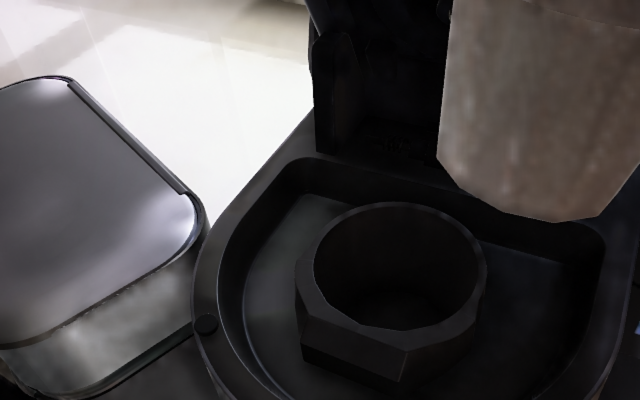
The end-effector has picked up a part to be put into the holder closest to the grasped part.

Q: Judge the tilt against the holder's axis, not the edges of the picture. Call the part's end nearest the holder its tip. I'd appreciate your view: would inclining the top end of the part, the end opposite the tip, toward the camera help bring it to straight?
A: Yes
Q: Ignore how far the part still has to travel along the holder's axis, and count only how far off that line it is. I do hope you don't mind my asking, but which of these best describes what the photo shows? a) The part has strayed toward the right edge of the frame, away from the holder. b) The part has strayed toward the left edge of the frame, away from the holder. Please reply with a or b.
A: a
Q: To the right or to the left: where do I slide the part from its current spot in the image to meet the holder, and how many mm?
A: To the left, 28.4 mm
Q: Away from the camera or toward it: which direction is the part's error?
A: Toward the camera.
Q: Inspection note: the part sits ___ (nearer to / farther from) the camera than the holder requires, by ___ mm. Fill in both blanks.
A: Nearer to, 10.3 mm
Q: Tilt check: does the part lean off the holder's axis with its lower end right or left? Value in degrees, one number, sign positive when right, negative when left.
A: -10
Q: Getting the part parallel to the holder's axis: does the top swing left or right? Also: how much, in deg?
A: left, 10°
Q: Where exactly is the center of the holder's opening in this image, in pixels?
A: (394, 263)
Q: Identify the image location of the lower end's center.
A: (521, 165)
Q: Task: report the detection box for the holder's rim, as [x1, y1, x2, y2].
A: [315, 207, 477, 330]
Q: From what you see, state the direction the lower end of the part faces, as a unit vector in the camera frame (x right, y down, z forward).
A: [-0.09, 0.78, 0.62]
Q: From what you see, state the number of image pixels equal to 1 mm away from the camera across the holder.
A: 2.7
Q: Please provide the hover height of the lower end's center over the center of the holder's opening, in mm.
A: 46.2 mm
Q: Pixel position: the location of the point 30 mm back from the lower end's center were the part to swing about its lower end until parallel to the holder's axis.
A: (544, 31)
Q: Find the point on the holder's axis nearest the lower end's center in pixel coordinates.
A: (390, 131)
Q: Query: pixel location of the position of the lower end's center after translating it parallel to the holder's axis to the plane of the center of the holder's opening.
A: (499, 302)
